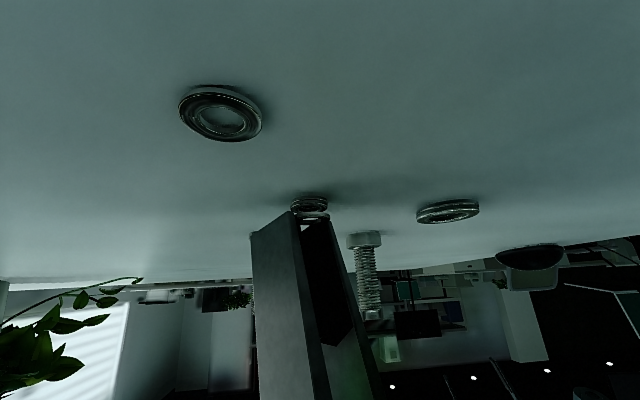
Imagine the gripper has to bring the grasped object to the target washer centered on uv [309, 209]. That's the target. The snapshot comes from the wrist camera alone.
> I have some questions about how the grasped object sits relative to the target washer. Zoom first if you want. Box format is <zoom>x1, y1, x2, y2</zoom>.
<zoom>260, 170, 360, 270</zoom>
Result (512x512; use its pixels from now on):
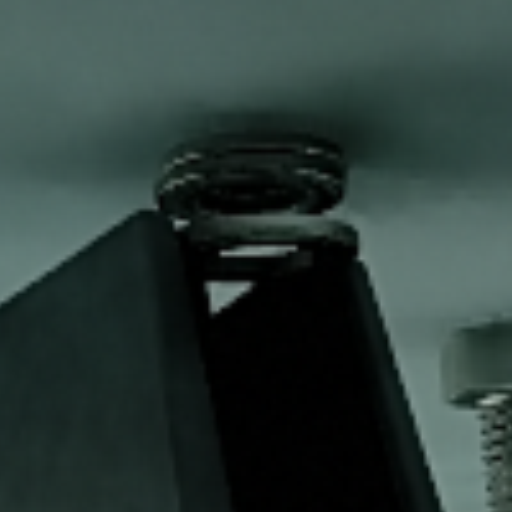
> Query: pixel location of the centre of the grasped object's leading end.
[258, 241]
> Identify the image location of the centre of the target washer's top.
[251, 202]
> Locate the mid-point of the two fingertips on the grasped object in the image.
[164, 305]
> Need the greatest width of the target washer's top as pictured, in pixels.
191
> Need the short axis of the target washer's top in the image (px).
54
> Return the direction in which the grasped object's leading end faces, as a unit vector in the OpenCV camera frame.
[-0.06, -0.94, 0.32]
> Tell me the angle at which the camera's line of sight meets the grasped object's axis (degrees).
75
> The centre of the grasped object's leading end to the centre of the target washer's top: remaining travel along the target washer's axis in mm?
5.8 mm
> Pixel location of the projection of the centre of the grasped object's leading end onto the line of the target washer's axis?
[253, 257]
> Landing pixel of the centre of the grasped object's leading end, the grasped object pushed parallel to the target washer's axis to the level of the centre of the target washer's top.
[255, 183]
